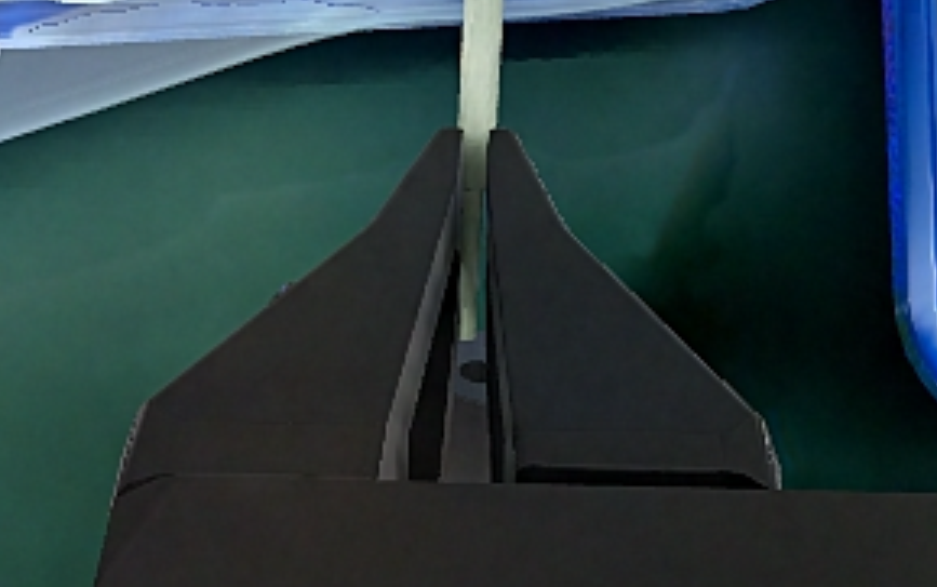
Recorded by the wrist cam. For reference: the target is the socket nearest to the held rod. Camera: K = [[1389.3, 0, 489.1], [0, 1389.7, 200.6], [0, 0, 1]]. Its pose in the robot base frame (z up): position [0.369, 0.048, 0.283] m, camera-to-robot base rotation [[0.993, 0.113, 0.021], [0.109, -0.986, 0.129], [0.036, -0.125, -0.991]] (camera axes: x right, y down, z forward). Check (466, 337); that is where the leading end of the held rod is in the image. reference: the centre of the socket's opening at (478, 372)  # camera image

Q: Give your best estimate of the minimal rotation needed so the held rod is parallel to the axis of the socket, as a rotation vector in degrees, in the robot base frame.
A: [5, 2, -3]

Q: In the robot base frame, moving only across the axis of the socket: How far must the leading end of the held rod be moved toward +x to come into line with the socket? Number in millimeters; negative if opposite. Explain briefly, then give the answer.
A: Move to the right ≈ 2.2 mm, along [1.00, -0.01, 0.02]
Move further from the camera ≈ 2.3 mm, along [0.03, 0.54, -0.84]
x: 2.2 × 1.0 + 2.3 × 0.03 = 2.3 mm
Final answer: 2.3

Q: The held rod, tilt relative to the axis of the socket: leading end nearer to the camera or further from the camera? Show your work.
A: If it were straight, the held rod would be seen about 59° from end-on
It's seen about 64° from end-on
Its rear end leans 64 - 59 = 5° further from the camera, so its leading end points nearer to the camera
Final answer: Nearer

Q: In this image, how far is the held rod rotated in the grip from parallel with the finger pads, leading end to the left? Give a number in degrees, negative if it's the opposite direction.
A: 2

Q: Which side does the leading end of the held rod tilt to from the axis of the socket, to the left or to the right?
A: Right

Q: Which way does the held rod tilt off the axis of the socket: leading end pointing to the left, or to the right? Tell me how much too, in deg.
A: 4° right

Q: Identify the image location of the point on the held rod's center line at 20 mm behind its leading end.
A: (473, 195)

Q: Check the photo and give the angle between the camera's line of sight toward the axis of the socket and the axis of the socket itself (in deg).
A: 58

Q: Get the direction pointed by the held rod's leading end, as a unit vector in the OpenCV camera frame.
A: [-0.05, 0.94, 0.35]

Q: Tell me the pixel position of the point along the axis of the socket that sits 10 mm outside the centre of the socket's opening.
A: (486, 308)

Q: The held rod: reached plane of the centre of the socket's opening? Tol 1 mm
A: No

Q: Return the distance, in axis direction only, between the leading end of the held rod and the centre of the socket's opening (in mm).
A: 6.5

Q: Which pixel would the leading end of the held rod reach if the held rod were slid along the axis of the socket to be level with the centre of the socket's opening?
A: (461, 379)

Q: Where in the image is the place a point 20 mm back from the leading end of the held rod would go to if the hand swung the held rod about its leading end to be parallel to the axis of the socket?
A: (482, 201)

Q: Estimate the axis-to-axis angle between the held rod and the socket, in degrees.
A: 6
